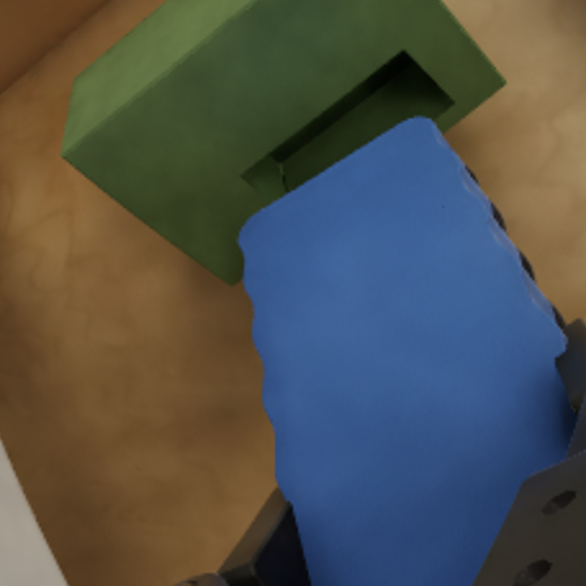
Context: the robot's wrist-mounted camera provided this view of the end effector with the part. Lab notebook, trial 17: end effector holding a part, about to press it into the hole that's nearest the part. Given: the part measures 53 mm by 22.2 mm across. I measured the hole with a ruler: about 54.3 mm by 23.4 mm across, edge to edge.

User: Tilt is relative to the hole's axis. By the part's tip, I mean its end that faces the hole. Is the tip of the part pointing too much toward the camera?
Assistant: No

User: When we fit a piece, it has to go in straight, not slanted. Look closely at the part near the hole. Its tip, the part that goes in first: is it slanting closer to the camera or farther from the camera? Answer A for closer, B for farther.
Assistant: B

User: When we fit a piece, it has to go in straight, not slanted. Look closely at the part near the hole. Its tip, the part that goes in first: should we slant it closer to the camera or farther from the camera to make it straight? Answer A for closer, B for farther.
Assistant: A

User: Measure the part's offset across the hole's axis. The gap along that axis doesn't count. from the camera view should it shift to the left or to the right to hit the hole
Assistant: to the right

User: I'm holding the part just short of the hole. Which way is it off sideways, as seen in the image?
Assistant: Left.

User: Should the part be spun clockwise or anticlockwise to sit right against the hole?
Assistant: anticlockwise
